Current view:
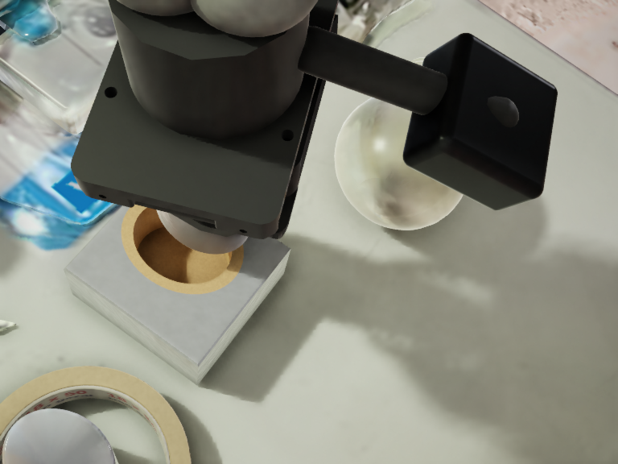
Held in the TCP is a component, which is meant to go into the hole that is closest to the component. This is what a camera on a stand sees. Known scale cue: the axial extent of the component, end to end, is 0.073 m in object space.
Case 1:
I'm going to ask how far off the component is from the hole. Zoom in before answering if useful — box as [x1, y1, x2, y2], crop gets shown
[60, 100, 270, 310]
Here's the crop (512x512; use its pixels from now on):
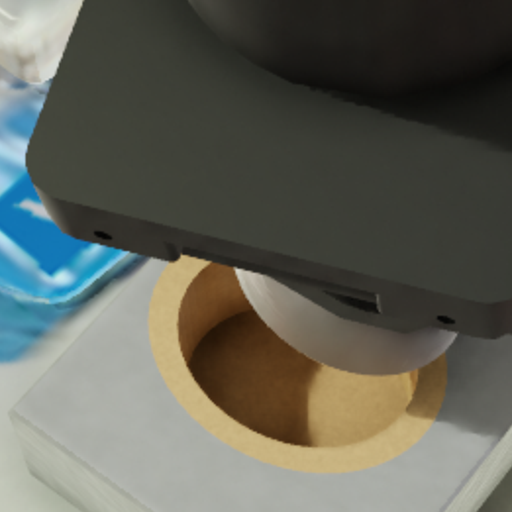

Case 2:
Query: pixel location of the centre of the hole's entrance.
(298, 344)

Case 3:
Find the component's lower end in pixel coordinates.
(349, 269)

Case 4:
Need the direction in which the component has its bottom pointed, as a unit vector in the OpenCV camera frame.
[-0.26, 0.27, 0.93]

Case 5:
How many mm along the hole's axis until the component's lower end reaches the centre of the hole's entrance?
15.4 mm

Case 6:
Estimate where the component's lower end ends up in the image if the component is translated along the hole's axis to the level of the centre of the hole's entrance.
(348, 302)

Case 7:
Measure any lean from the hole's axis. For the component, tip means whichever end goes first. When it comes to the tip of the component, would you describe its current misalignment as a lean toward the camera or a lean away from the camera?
Away

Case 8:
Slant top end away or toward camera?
away

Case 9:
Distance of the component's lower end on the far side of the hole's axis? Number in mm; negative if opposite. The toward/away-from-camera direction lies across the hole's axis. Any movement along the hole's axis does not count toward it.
9.4

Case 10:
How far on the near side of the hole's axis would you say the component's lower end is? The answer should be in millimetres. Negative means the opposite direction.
-9.4

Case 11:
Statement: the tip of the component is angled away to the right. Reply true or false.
false

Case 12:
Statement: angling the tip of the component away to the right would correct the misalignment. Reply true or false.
true

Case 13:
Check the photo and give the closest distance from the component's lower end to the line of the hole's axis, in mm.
13.7
